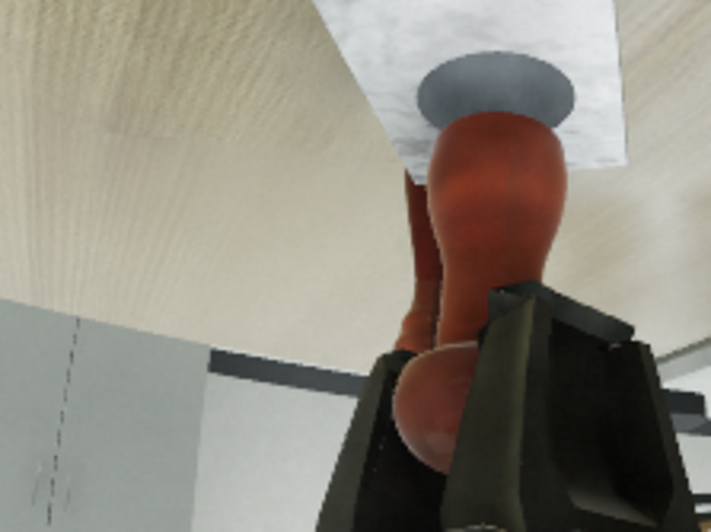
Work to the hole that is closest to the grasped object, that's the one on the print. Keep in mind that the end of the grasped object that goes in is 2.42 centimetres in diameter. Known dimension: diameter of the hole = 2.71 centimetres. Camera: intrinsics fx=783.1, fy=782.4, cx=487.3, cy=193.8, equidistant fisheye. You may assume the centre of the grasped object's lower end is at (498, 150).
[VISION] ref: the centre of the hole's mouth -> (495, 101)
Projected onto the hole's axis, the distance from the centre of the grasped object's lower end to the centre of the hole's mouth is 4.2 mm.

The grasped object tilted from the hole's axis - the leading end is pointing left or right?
Right
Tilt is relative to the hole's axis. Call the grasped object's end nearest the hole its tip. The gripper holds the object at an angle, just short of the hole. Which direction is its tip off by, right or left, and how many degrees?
Right, 2 degrees
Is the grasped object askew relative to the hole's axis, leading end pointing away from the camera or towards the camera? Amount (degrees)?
Away, 5°
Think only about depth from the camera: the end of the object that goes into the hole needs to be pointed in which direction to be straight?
Toward the camera
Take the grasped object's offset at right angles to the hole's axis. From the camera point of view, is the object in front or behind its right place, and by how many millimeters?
Behind, 9.2 mm
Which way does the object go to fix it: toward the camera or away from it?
Toward the camera, 9.2 mm.
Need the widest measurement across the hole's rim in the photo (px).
159 px
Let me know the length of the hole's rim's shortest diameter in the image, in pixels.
91 px
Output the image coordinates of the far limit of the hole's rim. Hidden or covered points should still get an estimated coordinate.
(496, 143)
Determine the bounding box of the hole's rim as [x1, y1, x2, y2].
[416, 51, 575, 143]
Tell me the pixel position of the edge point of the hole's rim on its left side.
(416, 101)
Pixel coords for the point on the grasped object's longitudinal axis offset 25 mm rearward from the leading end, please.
(493, 276)
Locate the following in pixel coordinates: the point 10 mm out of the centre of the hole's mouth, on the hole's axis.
(496, 151)
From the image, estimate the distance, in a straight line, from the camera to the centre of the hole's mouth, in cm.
13.3 cm
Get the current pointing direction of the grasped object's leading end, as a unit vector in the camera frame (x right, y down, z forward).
[0.04, -0.84, 0.54]
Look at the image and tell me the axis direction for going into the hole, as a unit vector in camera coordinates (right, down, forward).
[0.00, -0.88, 0.47]
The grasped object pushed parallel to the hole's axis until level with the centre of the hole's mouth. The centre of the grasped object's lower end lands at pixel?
(498, 130)
